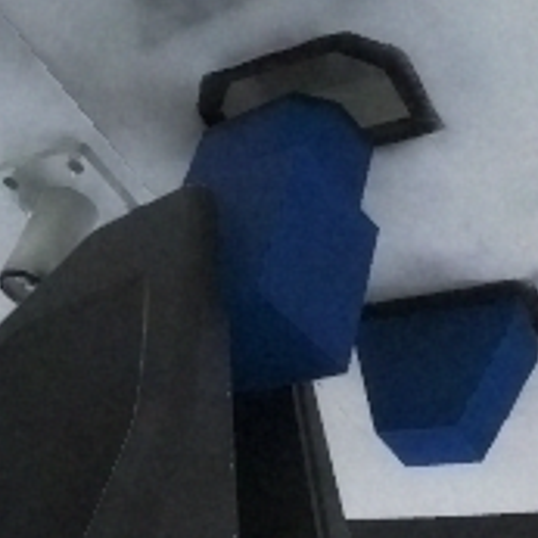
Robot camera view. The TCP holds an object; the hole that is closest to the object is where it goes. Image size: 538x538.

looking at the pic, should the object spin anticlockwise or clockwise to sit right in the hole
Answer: clockwise
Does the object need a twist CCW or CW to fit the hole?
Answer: It needs an 8° twist CW.
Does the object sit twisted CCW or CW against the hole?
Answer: It sits twisted 8° CCW.
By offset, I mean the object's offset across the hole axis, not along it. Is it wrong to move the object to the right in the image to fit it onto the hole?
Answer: No
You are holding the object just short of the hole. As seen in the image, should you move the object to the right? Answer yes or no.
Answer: Yes
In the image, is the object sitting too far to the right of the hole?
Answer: No
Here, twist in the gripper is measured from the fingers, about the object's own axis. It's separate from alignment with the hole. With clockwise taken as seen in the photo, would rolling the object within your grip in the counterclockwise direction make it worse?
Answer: Yes
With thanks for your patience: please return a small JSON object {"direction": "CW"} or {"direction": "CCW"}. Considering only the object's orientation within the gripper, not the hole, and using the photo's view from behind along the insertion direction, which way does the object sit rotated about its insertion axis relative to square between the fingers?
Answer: {"direction": "CCW"}
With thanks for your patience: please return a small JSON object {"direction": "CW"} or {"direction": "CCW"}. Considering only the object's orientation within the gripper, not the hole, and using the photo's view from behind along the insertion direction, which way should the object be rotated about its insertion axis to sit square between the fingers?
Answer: {"direction": "CW"}
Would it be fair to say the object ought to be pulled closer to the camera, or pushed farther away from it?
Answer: pulled
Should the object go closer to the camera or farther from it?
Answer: Closer
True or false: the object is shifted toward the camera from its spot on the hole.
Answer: False
